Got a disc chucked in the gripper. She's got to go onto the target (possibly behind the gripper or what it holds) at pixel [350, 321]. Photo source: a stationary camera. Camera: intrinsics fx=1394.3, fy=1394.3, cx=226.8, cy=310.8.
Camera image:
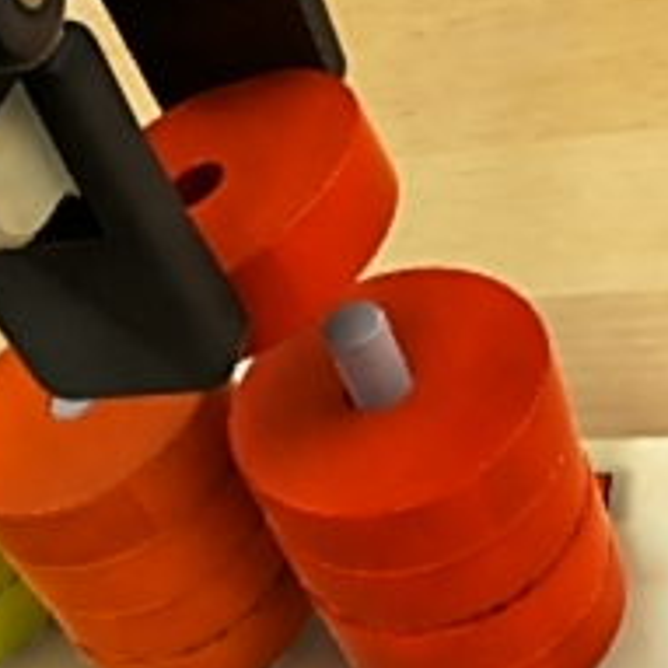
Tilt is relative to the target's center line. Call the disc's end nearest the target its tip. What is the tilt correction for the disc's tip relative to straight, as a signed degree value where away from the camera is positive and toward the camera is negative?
+5°

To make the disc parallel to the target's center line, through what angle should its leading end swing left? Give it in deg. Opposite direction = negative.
+6

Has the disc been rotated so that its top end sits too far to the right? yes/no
no

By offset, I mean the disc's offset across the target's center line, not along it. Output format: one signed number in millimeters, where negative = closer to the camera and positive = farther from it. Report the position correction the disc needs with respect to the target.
-7

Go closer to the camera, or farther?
Closer.
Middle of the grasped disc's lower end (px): [240, 254]
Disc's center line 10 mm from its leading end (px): [193, 183]
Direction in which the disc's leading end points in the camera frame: [0.48, 0.70, 0.53]
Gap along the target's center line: 9 mm
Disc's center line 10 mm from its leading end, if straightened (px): [203, 182]
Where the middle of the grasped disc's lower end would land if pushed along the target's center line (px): [271, 315]
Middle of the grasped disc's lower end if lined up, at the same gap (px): [321, 258]
